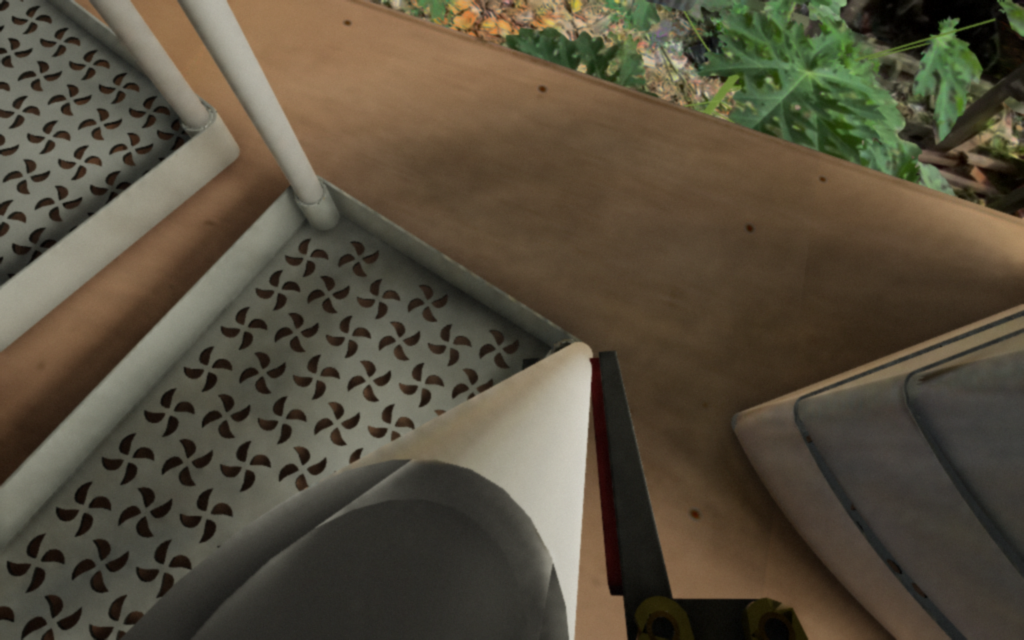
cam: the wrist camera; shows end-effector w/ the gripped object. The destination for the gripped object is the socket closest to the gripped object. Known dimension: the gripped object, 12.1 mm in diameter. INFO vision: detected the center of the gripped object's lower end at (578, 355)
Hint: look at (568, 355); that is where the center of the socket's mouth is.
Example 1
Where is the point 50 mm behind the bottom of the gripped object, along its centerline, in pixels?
(573, 363)
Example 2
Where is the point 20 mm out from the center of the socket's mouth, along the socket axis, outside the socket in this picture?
(578, 344)
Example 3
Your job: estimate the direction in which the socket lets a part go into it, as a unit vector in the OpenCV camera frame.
[-0.10, 0.30, 0.95]
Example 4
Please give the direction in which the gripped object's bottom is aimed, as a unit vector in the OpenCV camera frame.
[0.17, 0.02, 0.98]
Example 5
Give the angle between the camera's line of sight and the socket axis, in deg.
18 deg
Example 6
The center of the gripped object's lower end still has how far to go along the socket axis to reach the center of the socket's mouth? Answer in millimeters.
10.4 mm
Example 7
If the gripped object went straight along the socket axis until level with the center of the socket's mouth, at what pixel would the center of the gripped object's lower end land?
(573, 360)
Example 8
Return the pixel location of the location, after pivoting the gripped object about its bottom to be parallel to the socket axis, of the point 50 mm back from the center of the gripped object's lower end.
(613, 321)
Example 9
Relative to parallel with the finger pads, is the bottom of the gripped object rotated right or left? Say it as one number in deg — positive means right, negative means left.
0
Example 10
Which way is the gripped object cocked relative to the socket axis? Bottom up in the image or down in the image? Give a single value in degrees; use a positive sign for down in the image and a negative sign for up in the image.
-16
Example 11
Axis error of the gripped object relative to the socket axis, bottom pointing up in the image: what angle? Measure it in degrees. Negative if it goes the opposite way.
16
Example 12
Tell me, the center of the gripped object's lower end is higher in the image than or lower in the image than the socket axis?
Lower
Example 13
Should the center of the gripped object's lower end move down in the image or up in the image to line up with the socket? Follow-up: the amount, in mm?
Up, 2.6 mm
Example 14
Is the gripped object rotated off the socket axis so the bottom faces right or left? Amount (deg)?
Right, 15 deg
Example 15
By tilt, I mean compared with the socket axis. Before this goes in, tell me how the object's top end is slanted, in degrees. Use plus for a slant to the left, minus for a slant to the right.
+15°
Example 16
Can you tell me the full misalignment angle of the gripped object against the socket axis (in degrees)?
22 deg
